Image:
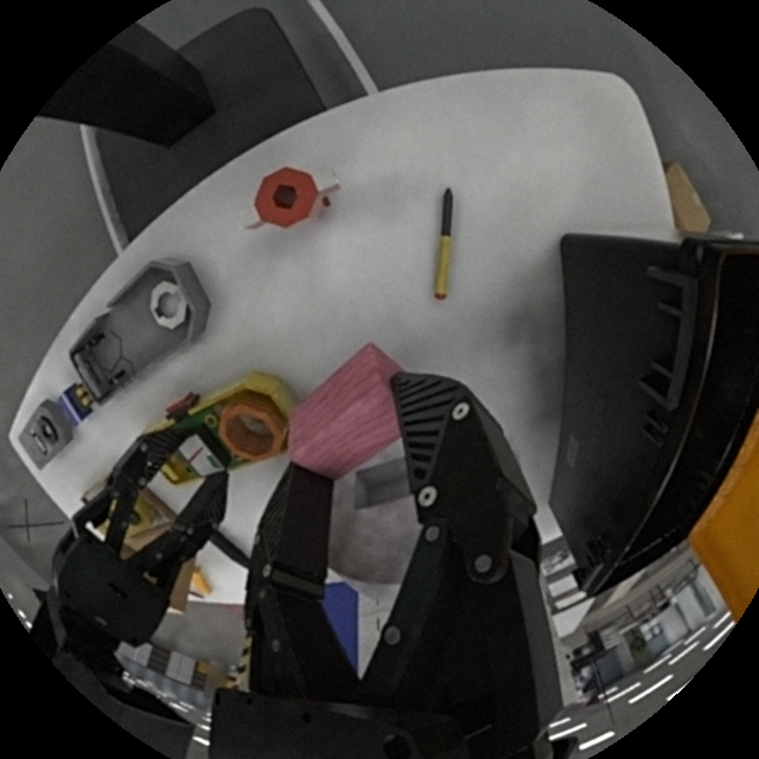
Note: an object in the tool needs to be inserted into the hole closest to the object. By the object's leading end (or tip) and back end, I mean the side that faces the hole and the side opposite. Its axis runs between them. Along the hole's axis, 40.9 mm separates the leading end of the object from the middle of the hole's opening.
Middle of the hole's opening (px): (402, 476)
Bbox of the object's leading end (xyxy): [332, 375, 430, 482]
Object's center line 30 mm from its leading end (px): (332, 404)
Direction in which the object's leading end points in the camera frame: [0.66, 0.51, 0.56]
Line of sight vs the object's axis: 51°
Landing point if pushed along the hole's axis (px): (398, 478)
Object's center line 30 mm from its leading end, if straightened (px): (351, 384)
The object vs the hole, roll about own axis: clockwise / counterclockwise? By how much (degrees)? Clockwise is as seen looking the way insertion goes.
0°
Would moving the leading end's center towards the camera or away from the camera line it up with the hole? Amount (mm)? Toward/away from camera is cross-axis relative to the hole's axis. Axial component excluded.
Away, 0.5 mm
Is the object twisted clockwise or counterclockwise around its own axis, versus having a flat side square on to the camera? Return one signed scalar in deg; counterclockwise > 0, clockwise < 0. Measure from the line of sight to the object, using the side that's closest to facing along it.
-34
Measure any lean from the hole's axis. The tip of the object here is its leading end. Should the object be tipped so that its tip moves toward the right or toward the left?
Its tip should move toward the left.
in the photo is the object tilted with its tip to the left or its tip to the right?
right
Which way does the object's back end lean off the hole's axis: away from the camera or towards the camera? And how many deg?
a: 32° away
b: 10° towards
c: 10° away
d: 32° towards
b
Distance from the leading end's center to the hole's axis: 3.0 mm
